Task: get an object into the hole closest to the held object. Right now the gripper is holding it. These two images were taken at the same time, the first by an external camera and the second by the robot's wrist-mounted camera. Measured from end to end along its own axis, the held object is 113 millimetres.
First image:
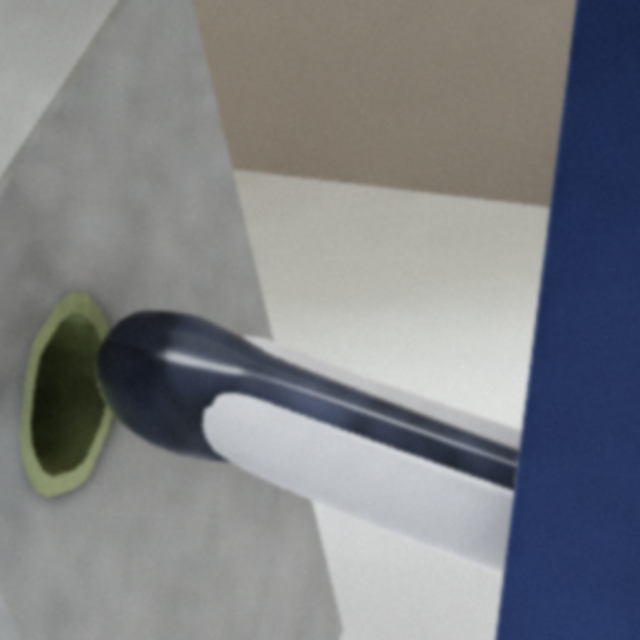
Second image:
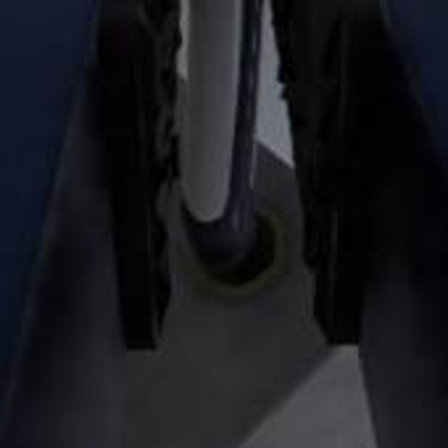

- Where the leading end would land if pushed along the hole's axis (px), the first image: (82,358)
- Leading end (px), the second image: (218,246)
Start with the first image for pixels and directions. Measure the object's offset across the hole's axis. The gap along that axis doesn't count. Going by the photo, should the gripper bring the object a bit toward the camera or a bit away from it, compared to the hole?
A bit toward the camera, 0.9 mm.
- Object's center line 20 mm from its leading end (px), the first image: (341,434)
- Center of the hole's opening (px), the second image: (235,246)
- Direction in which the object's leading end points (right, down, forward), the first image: [-0.82, -0.17, 0.54]
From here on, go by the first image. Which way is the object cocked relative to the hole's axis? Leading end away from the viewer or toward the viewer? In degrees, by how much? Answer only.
13.3° away
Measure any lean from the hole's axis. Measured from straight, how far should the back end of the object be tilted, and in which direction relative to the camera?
13.3°, away from the camera
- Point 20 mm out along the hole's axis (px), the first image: (317,433)
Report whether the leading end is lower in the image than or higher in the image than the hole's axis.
Higher
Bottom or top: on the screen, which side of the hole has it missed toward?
top
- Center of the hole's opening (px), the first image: (70,395)
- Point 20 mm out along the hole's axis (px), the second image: (199,149)
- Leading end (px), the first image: (126,365)
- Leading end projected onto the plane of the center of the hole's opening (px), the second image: (224,263)
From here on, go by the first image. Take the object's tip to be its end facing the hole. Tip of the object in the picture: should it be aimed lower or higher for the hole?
lower
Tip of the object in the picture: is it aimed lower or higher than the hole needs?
higher
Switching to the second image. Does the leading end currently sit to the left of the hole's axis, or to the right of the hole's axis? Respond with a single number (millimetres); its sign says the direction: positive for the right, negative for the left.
-2.3
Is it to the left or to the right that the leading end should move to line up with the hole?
Right
